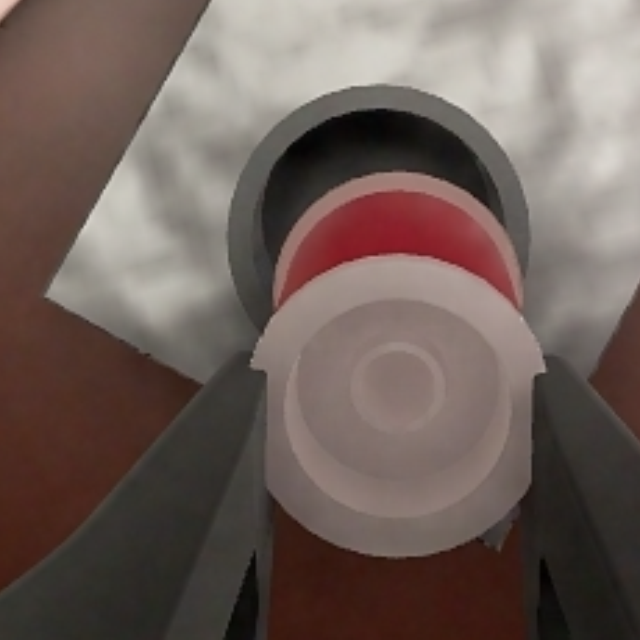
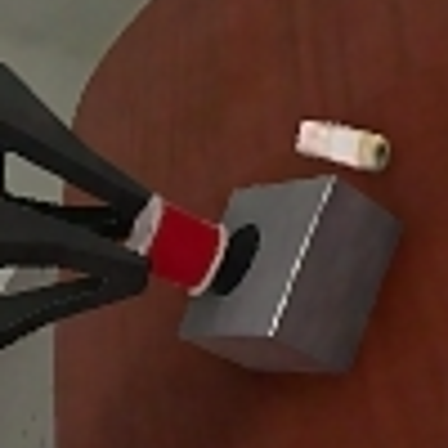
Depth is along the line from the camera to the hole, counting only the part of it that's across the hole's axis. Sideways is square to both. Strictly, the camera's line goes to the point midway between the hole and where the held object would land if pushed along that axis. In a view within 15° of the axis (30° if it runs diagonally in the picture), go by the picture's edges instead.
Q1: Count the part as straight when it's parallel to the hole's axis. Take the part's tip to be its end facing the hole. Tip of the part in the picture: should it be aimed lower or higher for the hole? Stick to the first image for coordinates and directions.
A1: lower
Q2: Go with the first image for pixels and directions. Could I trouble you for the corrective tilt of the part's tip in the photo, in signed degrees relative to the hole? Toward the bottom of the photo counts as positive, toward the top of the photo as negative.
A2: +8.4°
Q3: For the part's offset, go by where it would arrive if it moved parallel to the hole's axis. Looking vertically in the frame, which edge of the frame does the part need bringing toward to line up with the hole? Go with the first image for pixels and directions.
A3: The top edge
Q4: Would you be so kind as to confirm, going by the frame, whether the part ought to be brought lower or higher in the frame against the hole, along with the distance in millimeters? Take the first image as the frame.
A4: Higher, 3.9 mm
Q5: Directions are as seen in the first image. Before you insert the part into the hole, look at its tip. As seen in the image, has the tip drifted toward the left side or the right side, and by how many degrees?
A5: The right side, 2.0 degrees
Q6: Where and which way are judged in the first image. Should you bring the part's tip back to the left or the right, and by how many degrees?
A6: The left, 2.0°
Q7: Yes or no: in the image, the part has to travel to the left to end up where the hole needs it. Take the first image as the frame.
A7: Yes
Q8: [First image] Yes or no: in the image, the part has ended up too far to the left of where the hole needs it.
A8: No
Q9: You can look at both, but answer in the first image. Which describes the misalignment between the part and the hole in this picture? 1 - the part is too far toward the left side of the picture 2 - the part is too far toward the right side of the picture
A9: 2
